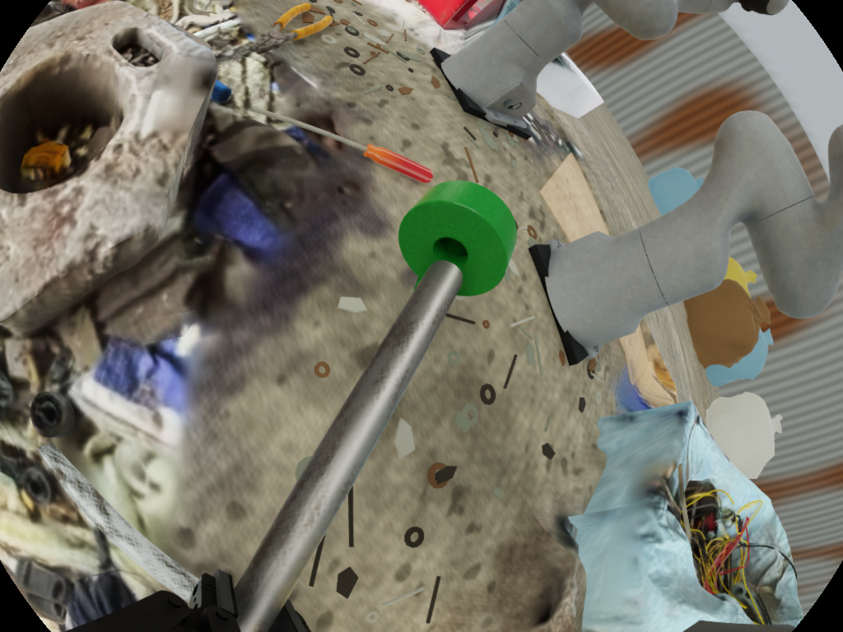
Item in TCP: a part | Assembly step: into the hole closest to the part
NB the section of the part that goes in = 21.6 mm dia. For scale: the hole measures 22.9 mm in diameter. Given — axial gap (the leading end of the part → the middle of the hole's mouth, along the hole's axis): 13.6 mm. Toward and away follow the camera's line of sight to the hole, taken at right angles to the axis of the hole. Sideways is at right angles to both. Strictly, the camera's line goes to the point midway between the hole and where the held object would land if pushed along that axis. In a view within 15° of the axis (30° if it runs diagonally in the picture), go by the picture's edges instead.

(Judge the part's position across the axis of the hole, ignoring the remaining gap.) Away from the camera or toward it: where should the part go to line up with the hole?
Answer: Toward it
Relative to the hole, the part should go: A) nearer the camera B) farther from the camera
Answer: A
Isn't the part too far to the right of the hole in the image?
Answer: Yes
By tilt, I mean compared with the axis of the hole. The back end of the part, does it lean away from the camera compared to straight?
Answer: Yes
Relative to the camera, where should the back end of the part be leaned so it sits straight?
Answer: Toward the camera
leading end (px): (447, 272)
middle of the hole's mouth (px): (450, 252)
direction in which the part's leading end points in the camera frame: [0.43, -0.74, 0.51]
